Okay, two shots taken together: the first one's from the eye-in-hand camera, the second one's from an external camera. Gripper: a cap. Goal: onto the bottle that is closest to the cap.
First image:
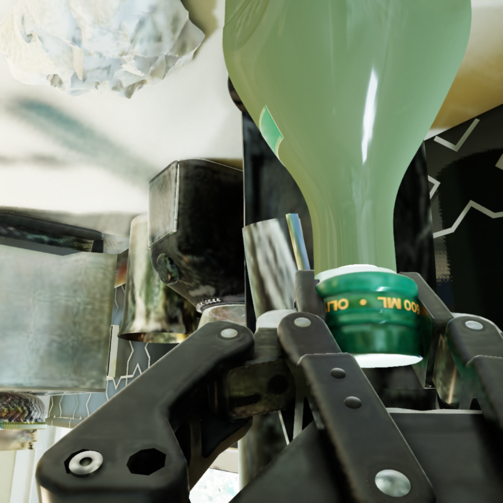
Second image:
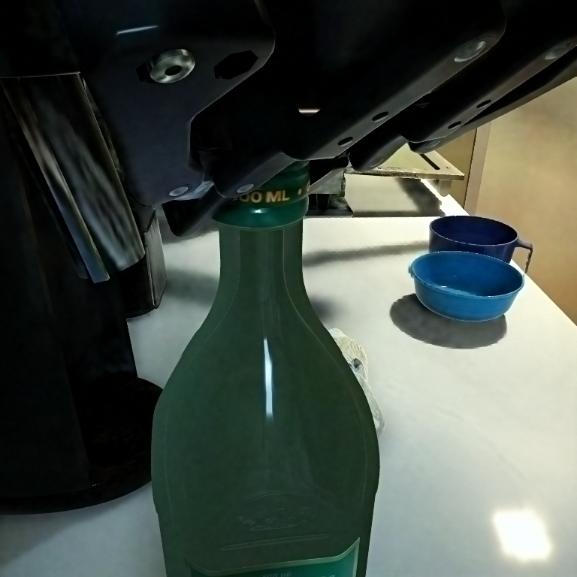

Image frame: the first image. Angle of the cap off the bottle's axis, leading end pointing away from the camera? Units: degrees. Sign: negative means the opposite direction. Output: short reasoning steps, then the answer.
If it were straight, the cap would be seen about 77° from end-on
It's seen about 74° from end-on
Its back end leans 77 - 74 = 3° closer to the camera, so its leading end points farther from the camera
Answer: 3

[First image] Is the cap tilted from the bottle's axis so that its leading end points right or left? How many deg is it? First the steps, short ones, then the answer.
Leading end at (364, 285)
20 mm back along its center line: (368, 350)
If it were straight, that would be at (368, 350)
The difference has a component of 0.2 px left
At about 3.46 px/mm, that's 0.2 / 3.46 = 0.1 mm
Its back end leans asin(0.1 / 20) = 0° that way
Answer: 0°
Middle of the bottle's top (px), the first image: (354, 277)
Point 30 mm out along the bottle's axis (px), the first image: (360, 375)
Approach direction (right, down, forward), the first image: [0.01, -0.95, 0.30]
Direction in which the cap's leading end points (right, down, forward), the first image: [0.02, -0.94, 0.35]
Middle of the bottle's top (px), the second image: (260, 216)
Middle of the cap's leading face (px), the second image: (254, 209)
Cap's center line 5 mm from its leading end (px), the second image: (254, 193)
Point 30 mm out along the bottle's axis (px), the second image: (259, 112)
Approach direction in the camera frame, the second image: [-0.01, 0.89, 0.45]
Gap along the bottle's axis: 2.8 mm
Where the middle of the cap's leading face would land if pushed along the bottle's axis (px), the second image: (254, 218)
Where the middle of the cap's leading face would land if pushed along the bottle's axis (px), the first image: (363, 276)

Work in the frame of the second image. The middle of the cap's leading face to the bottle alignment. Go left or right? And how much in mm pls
1.9 mm right
